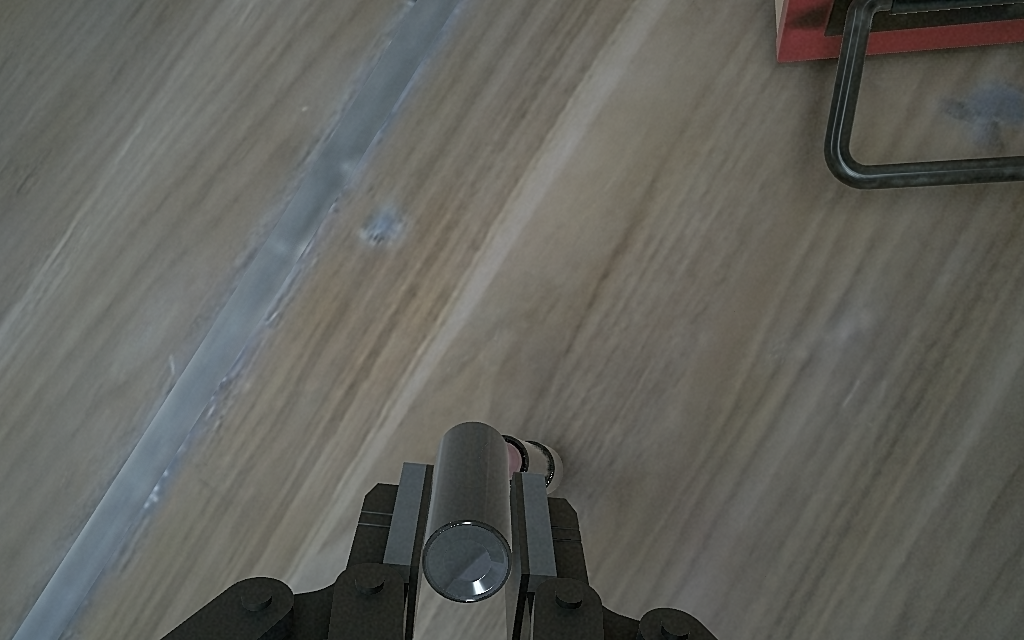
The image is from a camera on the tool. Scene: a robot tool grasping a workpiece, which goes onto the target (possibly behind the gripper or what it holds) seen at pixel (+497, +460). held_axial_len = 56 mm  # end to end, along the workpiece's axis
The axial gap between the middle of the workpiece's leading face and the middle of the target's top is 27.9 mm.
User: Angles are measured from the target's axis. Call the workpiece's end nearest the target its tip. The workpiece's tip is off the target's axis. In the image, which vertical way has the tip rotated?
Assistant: Up

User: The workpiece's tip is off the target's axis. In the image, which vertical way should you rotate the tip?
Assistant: Down

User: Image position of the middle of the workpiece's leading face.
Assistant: (472, 455)

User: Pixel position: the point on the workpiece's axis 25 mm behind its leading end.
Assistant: (470, 496)

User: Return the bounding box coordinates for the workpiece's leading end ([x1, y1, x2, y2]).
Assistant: [436, 421, 508, 488]

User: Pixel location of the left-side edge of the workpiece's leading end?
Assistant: (437, 458)

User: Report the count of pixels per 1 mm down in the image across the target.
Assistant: 3.5

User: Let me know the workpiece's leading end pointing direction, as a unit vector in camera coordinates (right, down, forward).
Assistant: [-0.02, -0.23, 0.97]

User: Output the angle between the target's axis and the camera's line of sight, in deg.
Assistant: 12.9

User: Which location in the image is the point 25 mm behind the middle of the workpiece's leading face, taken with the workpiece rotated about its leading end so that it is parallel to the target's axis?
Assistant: (446, 449)

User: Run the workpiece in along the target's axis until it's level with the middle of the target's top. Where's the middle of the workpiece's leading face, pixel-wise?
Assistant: (496, 460)

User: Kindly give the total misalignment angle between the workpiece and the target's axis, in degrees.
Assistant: 28.4
